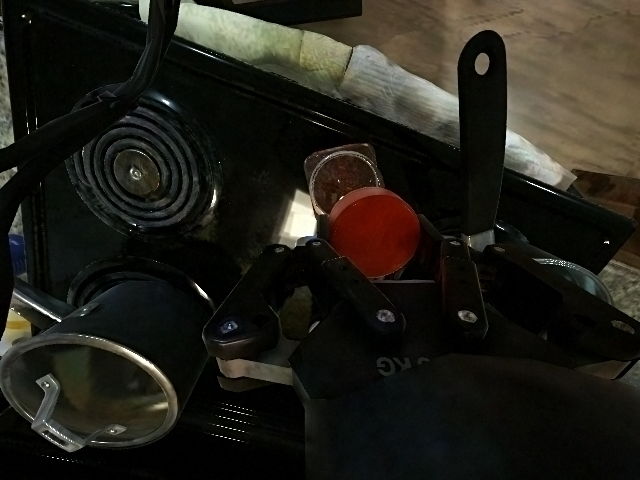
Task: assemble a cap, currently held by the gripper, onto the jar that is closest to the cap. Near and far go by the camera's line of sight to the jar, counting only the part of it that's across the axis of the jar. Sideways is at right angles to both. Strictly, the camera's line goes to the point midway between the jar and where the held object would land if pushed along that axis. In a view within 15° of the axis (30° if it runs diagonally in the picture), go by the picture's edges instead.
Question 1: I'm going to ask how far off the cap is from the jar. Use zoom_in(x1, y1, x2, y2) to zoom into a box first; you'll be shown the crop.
zoom_in(250, 130, 470, 350)
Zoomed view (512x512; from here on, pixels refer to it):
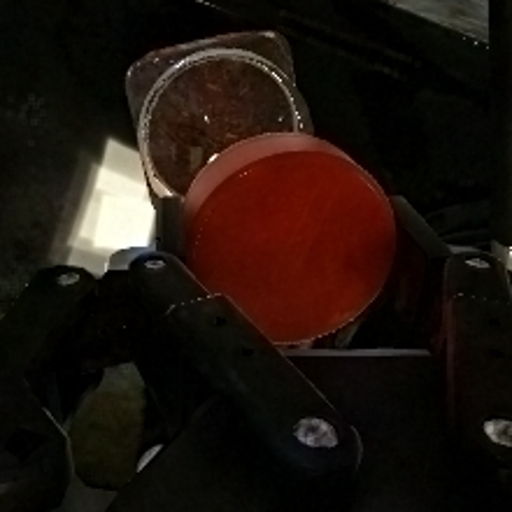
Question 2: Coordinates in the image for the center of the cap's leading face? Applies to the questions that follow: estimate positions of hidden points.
(274, 226)
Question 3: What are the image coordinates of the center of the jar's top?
(227, 147)
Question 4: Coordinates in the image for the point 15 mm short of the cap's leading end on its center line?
(286, 247)
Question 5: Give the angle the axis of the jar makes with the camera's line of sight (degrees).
12
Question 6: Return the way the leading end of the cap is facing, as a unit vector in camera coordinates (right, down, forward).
[-0.04, -0.42, 0.91]
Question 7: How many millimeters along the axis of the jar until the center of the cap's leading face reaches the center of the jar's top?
Hard to tell from nearly end-on: about 0 to 15 mm. A look from the side would help.
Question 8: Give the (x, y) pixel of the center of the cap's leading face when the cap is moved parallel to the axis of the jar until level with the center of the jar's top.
(269, 218)
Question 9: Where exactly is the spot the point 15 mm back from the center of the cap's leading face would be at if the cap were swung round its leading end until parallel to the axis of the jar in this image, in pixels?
(284, 244)
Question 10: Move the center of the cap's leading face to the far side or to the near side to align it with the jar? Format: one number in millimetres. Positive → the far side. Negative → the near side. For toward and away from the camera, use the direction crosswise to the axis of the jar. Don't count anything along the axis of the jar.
-26
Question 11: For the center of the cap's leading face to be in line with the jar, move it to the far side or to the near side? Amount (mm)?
26 mm to the near side
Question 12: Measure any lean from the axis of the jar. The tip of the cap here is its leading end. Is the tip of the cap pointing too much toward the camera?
Yes
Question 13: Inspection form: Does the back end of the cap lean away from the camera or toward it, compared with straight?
The back end leans 5° away from the camera.
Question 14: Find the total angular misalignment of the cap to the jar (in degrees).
5
